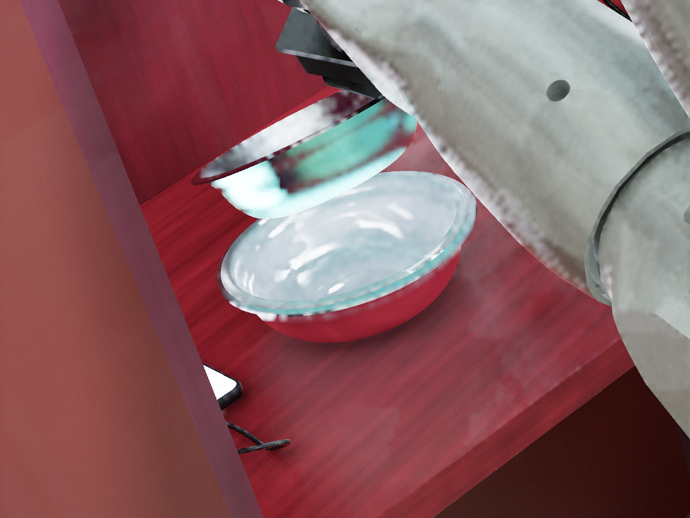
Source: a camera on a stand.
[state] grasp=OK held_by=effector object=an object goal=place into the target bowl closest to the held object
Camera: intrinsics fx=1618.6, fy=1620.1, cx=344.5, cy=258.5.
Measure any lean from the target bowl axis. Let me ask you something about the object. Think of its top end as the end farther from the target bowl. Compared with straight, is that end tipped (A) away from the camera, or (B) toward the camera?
A
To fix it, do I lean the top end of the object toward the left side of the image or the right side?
Right side
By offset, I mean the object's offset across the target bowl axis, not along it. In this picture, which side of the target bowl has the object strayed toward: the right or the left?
It has strayed toward the right.
